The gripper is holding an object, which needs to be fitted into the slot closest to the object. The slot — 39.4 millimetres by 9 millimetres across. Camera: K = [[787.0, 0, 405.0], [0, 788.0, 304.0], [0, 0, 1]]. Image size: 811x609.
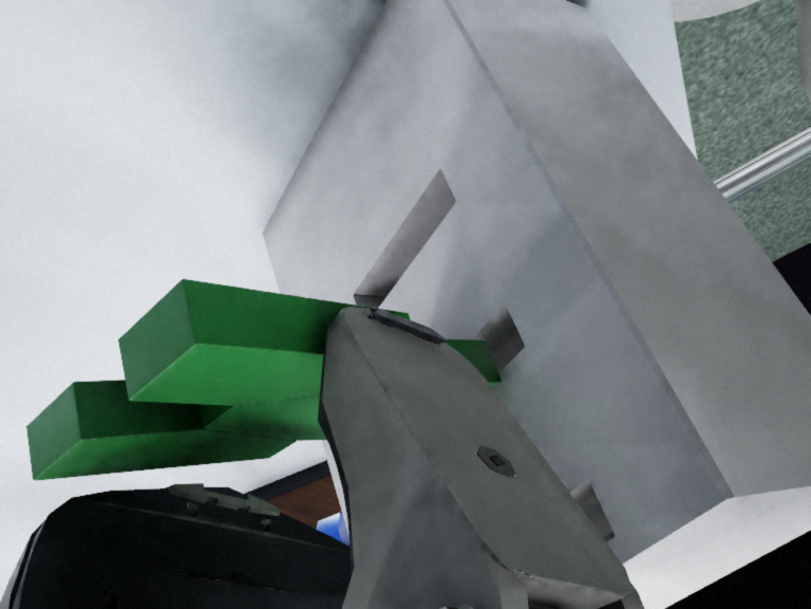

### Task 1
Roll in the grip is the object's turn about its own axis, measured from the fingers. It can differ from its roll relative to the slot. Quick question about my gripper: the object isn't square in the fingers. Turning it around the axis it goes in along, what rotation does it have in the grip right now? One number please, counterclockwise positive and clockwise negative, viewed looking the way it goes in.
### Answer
-8.7°
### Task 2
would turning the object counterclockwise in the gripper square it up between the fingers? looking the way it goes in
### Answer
yes
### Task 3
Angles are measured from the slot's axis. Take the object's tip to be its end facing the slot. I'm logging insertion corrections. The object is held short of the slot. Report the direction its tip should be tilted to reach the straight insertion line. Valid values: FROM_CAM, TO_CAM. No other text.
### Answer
TO_CAM
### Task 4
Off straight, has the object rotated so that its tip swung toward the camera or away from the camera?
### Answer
Away from the camera
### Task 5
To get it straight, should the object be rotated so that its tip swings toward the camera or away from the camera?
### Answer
Toward the camera
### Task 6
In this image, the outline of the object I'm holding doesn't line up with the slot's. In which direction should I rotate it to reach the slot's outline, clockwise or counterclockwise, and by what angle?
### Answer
Counterclockwise, 9.0°.
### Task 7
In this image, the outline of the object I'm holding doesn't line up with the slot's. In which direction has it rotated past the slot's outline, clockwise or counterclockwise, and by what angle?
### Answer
Clockwise, 9.0°.
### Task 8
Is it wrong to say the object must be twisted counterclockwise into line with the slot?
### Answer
No
